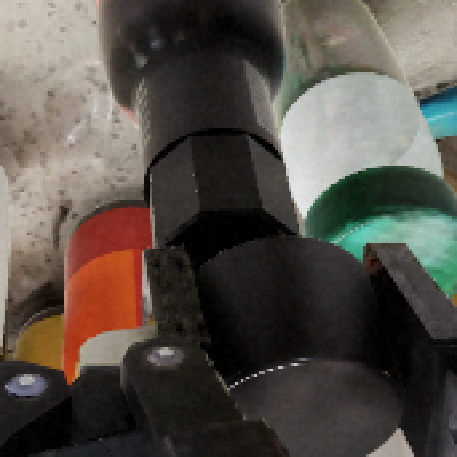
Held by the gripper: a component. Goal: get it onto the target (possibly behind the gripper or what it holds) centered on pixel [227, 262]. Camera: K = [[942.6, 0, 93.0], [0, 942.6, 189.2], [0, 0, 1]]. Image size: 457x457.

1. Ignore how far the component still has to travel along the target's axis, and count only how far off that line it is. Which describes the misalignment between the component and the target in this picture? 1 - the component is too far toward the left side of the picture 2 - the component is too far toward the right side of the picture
2
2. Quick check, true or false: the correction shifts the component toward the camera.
False
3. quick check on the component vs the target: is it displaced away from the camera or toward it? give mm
toward the camera, 1.4 mm
